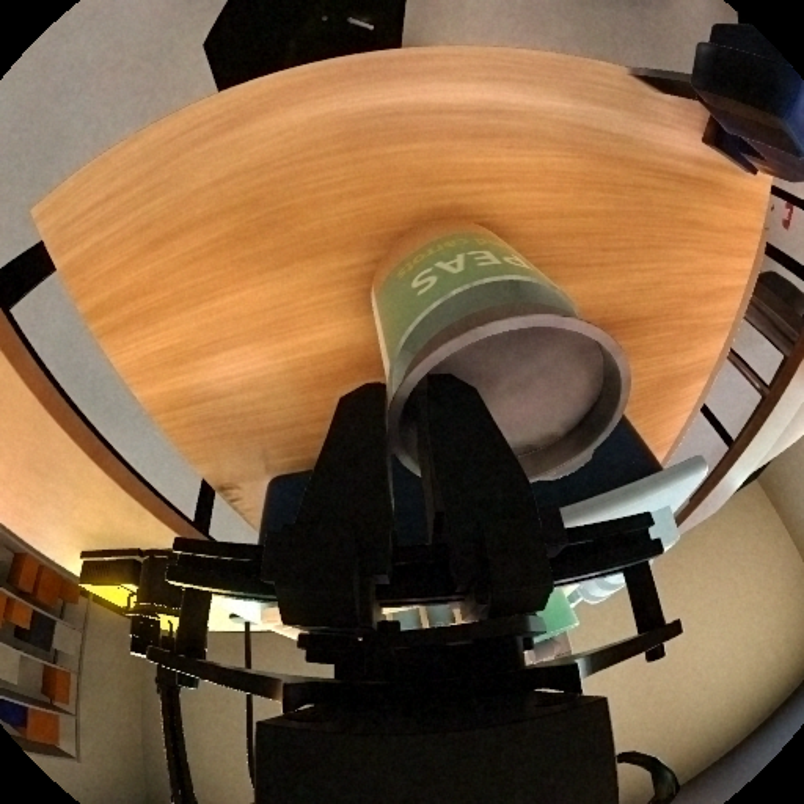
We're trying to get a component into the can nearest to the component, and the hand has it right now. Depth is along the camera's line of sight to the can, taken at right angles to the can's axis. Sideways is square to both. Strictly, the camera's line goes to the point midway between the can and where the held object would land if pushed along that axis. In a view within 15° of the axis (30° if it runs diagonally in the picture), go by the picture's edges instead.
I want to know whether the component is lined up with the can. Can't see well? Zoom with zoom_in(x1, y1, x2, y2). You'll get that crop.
zoom_in(290, 190, 670, 570)
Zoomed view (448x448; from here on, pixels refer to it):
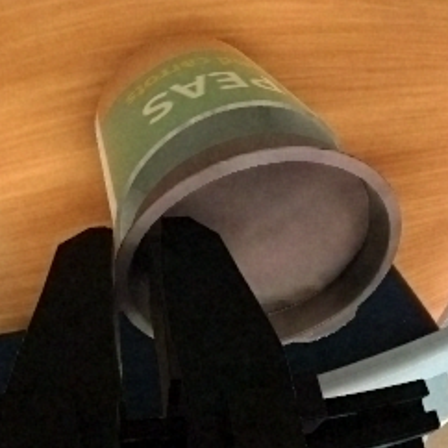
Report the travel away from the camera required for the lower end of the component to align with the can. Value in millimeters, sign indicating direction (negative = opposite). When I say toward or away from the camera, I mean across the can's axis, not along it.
-0.2
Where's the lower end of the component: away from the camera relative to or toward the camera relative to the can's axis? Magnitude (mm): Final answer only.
away, 0.2 mm
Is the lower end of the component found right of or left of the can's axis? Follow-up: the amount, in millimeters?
right, 0.1 mm
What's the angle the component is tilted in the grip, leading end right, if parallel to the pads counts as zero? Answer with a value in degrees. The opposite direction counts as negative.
0
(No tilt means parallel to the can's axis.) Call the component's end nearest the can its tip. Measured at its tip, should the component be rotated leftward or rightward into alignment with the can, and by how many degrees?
Leftward, 7°
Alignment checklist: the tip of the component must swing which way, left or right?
left
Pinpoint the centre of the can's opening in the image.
(240, 217)
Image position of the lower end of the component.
(255, 243)
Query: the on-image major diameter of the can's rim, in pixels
237 px
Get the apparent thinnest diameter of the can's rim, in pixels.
174 px
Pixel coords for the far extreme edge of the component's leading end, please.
(286, 304)
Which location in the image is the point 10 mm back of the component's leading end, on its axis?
(265, 275)
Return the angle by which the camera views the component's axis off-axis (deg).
48°
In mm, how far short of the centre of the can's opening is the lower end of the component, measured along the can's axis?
9.7 mm
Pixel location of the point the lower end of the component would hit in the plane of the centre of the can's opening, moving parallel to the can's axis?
(241, 217)
